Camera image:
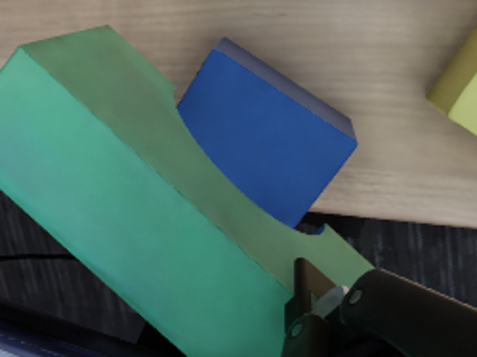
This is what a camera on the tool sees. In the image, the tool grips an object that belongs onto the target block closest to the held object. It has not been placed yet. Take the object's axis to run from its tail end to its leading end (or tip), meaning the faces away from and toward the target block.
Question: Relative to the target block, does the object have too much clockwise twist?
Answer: Yes.

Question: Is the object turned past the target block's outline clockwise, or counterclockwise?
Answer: clockwise

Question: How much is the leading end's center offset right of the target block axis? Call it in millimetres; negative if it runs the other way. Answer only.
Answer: -4.3

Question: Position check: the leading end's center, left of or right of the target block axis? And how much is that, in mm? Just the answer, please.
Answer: left, 4.3 mm

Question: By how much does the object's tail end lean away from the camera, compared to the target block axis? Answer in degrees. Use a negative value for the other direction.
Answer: -1
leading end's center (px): x=220, y=184
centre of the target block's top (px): x=239, y=163
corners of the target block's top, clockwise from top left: x=213, y=46, x=361, y=142, x=262, y=270, x=128, y=182
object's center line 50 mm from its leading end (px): x=199, y=238
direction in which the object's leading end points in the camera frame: [0.18, -0.25, 0.95]
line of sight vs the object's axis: 22°
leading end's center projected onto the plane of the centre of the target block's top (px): x=229, y=162
